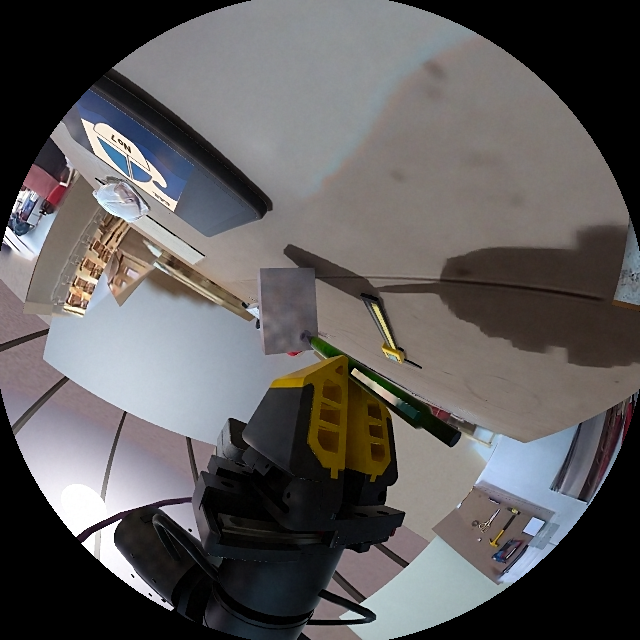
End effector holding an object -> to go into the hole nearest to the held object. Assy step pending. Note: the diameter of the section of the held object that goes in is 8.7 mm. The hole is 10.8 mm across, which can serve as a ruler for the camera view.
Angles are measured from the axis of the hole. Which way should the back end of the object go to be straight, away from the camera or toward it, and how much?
Toward the camera, 3 degrees.
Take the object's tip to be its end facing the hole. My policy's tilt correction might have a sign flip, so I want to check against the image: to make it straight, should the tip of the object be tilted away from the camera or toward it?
The tip should be tilted away from the camera.
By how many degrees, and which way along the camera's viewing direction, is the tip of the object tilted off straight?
3° toward the camera
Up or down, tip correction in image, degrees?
Down 7°
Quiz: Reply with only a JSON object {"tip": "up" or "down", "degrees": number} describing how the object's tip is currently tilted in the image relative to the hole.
{"tip": "up", "degrees": 7}
